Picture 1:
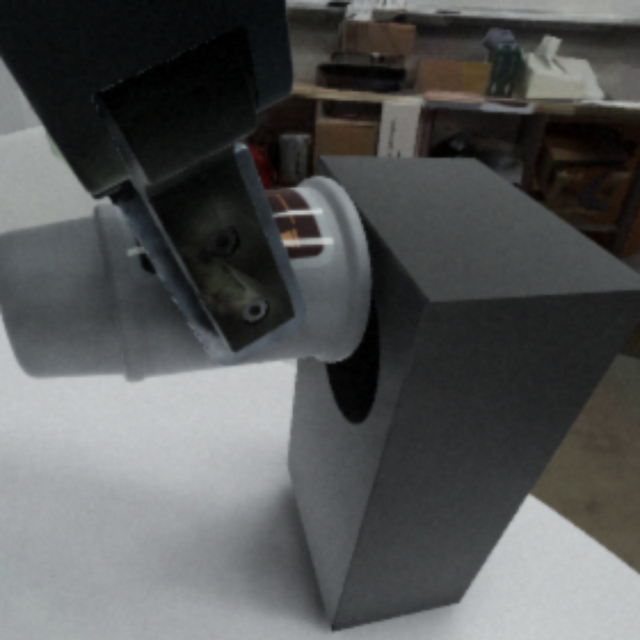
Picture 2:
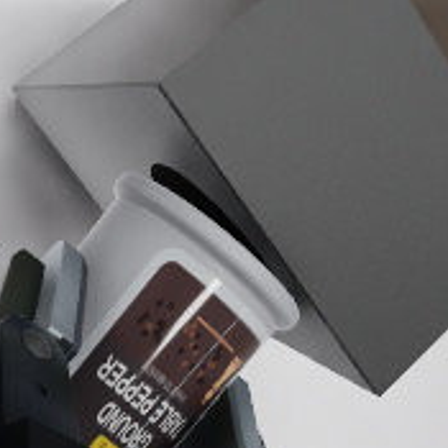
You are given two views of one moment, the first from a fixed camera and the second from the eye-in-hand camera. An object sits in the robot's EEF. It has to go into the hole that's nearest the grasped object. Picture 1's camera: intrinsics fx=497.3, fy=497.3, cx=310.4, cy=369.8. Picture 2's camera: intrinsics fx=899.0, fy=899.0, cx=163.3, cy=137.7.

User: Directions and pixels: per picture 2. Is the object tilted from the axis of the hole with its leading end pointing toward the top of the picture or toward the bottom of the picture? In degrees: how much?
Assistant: up, 9 deg
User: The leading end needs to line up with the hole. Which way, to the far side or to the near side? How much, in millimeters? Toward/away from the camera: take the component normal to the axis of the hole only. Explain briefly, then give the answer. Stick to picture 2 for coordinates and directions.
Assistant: Picture 2: leading end at (211, 243), hole at (219, 244)
Picture 1: leading end at (327, 272), hole at (346, 338)
Let g be the gap along the axis, d the offset away from picture 2's camera, and s the offset downward in picture 2
s ≈ -1.2 mm
In picture 2 it looks 1.0 mm out along the axis: 0.98 g + 0.22 d = 1.0
In picture 1 it looks -16.8 mm across the axis (down is positive): 0.96 d + 0.28 s = -16.8
Solving: g = 4.9 mm, d = -17.2 mm
=> far side, 17.2 mm
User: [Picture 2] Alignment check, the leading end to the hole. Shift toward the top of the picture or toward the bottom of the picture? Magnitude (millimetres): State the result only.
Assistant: down, 1.2 mm
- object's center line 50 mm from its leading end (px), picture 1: (117, 299)
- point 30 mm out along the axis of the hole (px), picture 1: (231, 347)
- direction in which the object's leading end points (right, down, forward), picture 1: [0.91, -0.19, 0.37]
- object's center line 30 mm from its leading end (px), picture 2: (112, 363)
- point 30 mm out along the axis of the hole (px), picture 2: (113, 336)
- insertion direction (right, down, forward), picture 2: [0.75, -0.61, 0.24]
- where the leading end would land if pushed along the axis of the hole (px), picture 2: (229, 228)
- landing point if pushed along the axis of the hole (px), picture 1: (345, 271)
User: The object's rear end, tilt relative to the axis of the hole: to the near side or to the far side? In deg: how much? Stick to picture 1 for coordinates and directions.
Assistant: near side, 8 deg
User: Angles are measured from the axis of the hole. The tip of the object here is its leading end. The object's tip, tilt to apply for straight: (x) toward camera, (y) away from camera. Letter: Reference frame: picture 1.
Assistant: x
